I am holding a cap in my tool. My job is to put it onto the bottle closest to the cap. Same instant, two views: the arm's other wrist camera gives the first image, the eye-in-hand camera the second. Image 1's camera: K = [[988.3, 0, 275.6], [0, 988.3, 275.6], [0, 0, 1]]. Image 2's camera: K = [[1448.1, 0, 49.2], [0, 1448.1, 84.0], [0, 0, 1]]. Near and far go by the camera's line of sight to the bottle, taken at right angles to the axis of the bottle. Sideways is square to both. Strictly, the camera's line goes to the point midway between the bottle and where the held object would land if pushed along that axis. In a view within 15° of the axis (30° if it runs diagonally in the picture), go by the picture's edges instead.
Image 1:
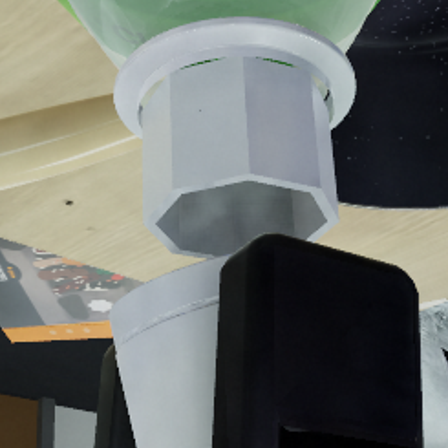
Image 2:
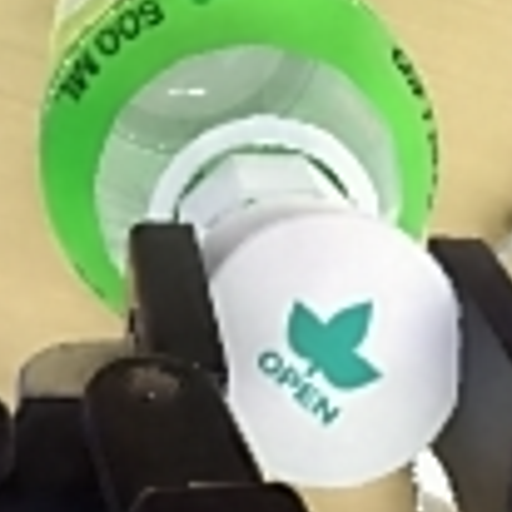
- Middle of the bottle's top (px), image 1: (242, 223)
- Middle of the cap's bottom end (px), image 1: (228, 287)
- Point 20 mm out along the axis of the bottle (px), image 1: (250, 373)
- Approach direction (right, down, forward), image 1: [-0.07, -0.91, 0.40]
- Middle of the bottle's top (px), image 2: (279, 278)
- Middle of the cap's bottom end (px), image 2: (295, 319)
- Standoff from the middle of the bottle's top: 8.9 mm
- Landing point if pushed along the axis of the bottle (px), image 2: (286, 293)
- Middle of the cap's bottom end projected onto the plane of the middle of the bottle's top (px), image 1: (225, 223)

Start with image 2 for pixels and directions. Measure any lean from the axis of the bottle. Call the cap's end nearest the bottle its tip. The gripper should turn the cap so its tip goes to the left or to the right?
So the tip goes to the right.

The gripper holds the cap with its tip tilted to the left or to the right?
The tip is tilted to the left.

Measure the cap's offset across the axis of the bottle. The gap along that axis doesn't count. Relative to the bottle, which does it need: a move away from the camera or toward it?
toward

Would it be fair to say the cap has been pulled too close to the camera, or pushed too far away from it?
pushed

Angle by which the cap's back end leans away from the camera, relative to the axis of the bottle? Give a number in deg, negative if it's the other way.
-12
